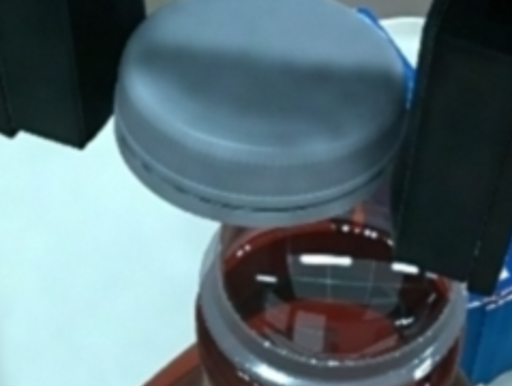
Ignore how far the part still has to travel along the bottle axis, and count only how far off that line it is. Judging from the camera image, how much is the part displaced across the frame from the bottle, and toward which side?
13.0 mm toward the left
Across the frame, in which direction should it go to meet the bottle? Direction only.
right
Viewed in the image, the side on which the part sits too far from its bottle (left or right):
Left
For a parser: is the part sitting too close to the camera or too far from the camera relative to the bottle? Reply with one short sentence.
It is too far from the camera.
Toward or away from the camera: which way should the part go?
Toward the camera
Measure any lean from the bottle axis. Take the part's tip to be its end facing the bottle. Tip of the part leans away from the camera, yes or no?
No
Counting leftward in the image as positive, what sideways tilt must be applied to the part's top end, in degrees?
3°
